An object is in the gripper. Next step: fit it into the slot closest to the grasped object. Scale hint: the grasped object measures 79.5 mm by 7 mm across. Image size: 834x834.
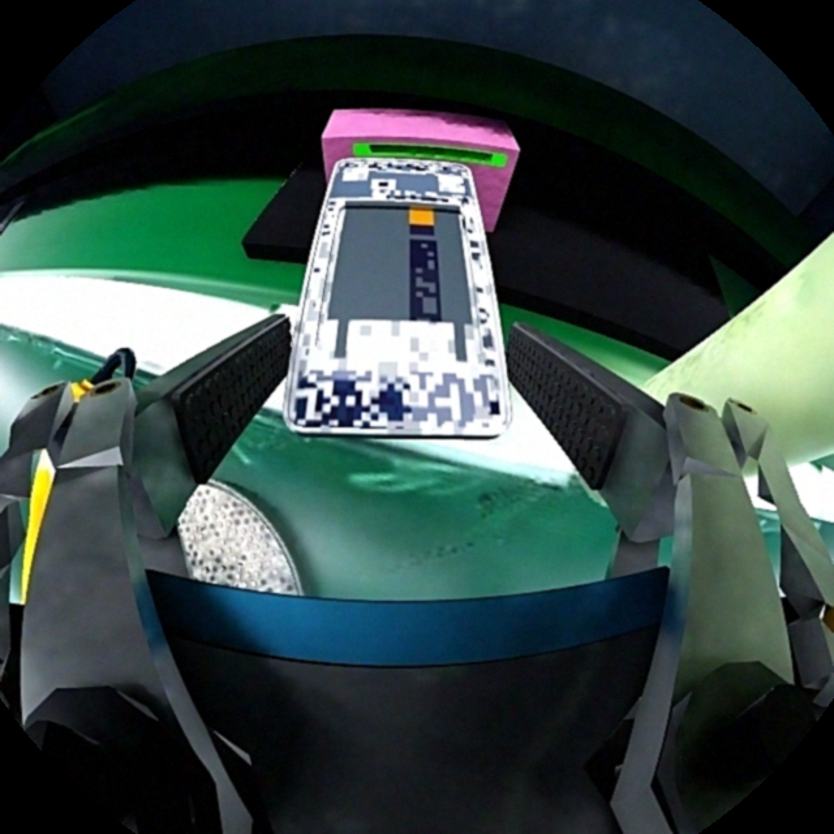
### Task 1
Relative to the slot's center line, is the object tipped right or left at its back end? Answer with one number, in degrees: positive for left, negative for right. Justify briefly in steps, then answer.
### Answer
Leading end at (403, 163)
50 mm back along its center line: (401, 210)
If it were straight, that would be at (401, 210)
The difference has a component of 0.2 px left
At about 2.0 px/mm, that's 0.2 / 2.0 = 0.1 mm
Its back end leans asin(0.1 / 50) = 0° that way
Final answer: 0
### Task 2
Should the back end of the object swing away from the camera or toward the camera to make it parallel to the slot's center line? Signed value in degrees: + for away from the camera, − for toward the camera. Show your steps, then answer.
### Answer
If it were straight, the object would be seen about 30° from end-on
It's seen about 30° from end-on
Its back end leans 30 - 30 = 0°
Final answer: 0
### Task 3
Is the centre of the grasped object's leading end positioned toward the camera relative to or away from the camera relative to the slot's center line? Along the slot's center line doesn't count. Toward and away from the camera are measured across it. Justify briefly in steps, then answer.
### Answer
Leading end at (403, 163), slot at (431, 151)
Gap along the axis ≈ 22.9 mm
Pushed straight in, it lands at (403, 147)
Its miss has a component of 5.2 px toward the camera
Scale that way ≈ 1.25 px/mm
Offset = 5.2 / 1.25 = 4.2 mm
Final answer: toward
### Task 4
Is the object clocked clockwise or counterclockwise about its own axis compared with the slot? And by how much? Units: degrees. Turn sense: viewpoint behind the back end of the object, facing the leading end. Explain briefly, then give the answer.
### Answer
Across its leading end, its midline runs from (342, 162) to (463, 168)
Matched to the slot, that would run from (342, 163) to (463, 168)
So it's rolled about 1° clockwise
Final answer: 1° clockwise
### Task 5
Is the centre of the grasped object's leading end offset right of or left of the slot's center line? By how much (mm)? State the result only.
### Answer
17.7 mm left
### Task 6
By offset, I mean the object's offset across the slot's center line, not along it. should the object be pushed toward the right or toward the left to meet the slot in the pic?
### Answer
toward the right
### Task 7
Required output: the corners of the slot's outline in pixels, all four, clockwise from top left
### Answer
(369, 144), (493, 154), (490, 163), (369, 154)
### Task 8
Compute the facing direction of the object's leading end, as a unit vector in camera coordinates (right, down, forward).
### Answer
[-0.01, -0.95, 0.32]
